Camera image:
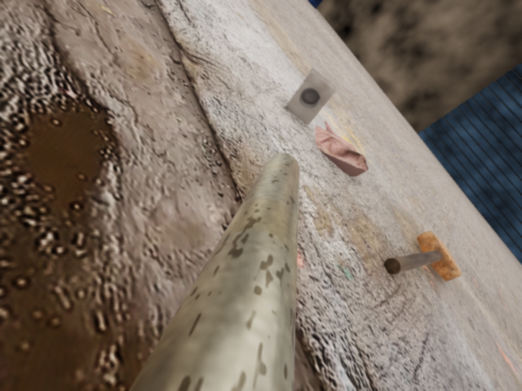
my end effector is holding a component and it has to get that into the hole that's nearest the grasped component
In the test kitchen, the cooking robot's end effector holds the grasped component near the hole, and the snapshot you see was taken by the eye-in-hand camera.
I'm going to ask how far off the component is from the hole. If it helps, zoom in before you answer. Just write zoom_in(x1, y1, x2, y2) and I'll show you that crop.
zoom_in(150, 10, 420, 280)
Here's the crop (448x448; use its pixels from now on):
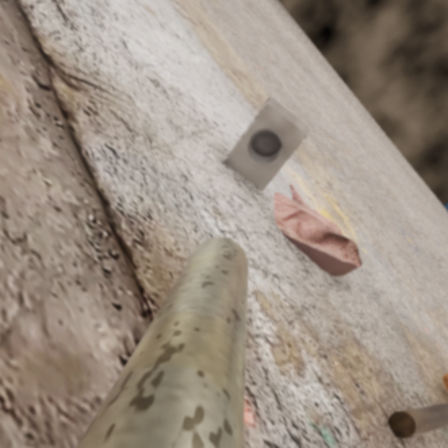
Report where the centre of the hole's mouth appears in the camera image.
(264, 147)
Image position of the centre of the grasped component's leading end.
(219, 265)
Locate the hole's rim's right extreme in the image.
(281, 148)
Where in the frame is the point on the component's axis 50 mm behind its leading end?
(212, 288)
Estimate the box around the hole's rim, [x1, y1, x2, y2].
[247, 130, 281, 164]
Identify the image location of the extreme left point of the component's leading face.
(190, 263)
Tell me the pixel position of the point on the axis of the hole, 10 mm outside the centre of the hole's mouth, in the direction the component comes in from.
(263, 149)
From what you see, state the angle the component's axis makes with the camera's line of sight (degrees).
13°
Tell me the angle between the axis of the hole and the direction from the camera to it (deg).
14°
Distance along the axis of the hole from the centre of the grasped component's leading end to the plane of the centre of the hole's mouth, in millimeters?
Hard to tell from nearly end-on: about 233 to 287 mm. A look from the side would settle it.
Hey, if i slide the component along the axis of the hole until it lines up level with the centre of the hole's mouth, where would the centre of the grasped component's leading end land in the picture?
(259, 151)
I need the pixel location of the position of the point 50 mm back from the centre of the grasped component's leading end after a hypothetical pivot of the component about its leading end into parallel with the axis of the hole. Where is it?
(203, 311)
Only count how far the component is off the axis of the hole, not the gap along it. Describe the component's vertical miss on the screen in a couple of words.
Too far down
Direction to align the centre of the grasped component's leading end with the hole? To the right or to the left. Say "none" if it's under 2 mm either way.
Right
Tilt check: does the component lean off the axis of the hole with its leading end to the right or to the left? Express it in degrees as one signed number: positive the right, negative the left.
-5
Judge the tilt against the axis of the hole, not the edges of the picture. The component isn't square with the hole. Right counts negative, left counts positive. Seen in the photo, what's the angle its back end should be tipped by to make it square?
5°
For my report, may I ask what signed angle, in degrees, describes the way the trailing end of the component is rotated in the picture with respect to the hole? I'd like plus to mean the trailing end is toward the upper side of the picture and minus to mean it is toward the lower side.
+15°
